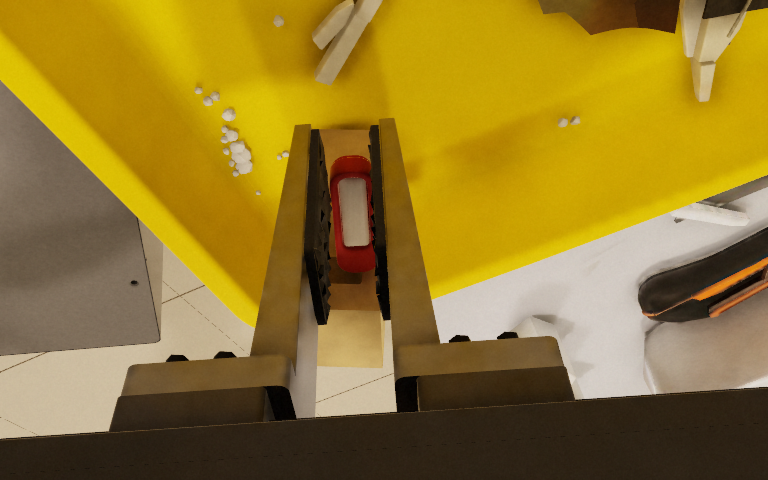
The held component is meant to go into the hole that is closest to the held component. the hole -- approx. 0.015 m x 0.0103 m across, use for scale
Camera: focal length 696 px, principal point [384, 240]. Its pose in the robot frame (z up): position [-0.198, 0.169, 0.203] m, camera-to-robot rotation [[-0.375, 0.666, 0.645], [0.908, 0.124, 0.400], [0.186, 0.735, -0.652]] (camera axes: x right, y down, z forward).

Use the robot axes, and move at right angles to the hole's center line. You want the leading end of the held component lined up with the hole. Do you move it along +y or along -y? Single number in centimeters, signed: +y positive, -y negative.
-0.58

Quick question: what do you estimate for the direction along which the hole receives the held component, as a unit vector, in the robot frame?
[0.92, 0.40, 0.00]

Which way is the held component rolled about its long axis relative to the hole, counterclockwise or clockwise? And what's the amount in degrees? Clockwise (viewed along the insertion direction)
6.5° counterclockwise

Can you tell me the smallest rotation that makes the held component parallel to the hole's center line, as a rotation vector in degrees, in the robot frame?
[-1, 3, 0]

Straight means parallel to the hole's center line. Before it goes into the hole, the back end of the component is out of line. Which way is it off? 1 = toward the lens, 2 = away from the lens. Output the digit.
2

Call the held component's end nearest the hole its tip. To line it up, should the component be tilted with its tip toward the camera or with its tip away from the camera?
Tilt it 3.3° with its tip away from the camera.

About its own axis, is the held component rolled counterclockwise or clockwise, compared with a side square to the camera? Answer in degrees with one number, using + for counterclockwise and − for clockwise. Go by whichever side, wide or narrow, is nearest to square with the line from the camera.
-0.9

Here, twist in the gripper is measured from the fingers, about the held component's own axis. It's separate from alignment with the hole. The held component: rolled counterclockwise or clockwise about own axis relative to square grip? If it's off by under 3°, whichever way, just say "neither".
neither
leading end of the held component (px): [358, 264]
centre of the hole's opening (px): [337, 270]
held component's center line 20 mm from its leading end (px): [355, 215]
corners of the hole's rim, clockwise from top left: [314, 256], [363, 257], [361, 284], [310, 282]
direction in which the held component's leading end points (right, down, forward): [0.03, 0.70, 0.71]
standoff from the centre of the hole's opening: 0.24 cm
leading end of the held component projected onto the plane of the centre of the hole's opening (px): [359, 269]
